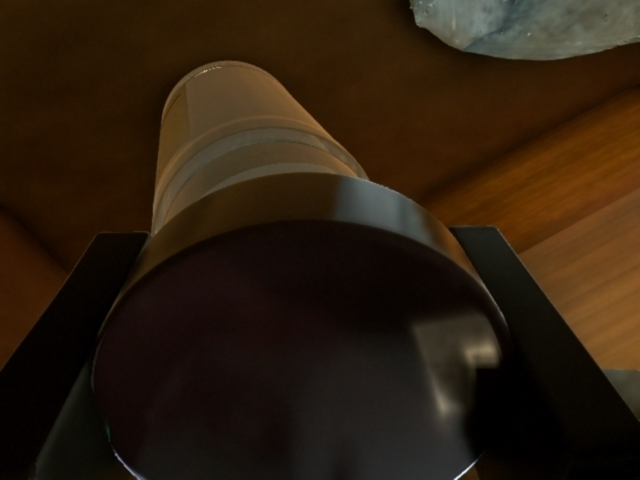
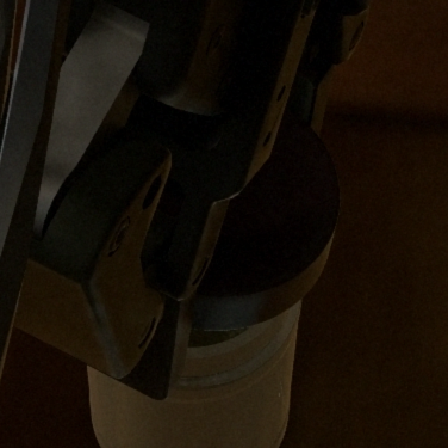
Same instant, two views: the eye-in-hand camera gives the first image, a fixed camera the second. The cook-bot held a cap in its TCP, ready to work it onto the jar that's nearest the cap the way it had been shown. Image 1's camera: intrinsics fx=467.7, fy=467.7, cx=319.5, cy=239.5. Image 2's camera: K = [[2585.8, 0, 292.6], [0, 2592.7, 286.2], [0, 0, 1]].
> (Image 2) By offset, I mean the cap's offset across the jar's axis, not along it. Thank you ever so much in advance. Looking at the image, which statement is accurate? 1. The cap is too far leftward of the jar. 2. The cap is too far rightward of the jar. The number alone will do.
2
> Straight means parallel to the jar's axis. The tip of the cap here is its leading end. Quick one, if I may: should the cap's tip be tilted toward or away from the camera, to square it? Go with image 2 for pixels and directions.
Away
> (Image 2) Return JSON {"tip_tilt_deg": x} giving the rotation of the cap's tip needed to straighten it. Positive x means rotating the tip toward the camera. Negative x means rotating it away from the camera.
{"tip_tilt_deg": -11}
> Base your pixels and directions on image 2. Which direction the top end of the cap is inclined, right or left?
It is inclined to the right.
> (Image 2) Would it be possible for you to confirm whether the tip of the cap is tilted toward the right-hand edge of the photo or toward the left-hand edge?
It is tilted toward the left-hand edge.
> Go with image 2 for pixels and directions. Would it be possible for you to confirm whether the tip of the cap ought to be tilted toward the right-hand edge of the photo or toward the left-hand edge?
It ought to be tilted toward the right-hand edge.
